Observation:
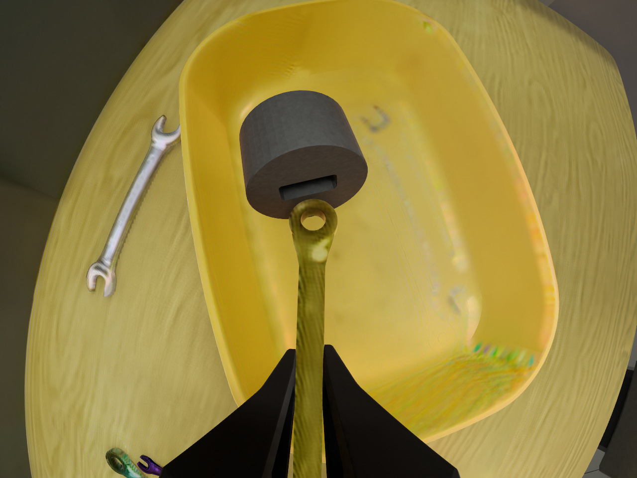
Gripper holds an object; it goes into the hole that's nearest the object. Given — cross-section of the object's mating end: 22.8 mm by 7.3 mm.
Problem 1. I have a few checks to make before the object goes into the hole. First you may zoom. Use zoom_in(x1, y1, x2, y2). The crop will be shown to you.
zoom_in(200, 100, 480, 380)
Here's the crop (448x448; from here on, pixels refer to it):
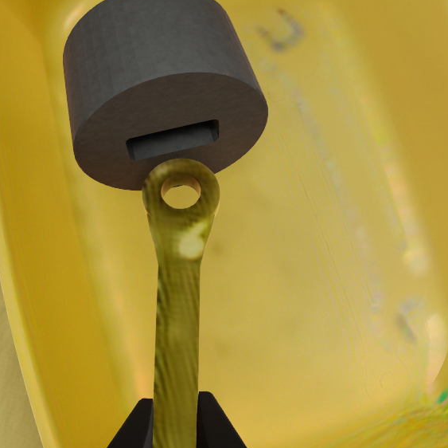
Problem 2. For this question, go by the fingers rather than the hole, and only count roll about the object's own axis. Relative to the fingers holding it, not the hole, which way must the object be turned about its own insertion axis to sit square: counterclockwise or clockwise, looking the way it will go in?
Clockwise
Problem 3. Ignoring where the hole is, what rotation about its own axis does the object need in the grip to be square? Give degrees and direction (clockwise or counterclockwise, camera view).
3° clockwise
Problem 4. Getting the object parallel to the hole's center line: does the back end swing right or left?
right
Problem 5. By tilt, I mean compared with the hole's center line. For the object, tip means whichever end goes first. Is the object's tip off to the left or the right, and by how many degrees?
The right, 14°
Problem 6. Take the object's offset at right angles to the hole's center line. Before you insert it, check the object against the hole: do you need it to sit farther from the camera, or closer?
Closer
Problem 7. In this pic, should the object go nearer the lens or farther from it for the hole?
Nearer
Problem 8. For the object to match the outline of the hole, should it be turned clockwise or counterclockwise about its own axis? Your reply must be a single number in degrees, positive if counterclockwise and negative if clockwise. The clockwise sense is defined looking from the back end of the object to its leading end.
2
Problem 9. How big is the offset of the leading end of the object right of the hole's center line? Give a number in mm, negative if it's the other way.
0.6
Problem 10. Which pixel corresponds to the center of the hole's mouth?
(173, 140)
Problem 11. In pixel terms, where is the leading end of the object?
(182, 162)
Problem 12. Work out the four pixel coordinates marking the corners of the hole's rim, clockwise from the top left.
(124, 139), (219, 118), (218, 141), (131, 161)
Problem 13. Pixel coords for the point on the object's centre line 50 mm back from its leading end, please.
(178, 326)
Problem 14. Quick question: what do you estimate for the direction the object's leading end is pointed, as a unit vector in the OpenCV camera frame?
[0.01, -0.91, 0.40]
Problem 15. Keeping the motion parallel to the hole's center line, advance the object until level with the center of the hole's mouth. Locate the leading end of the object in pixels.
(178, 151)
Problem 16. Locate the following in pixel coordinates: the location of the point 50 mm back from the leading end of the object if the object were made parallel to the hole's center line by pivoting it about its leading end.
(225, 321)
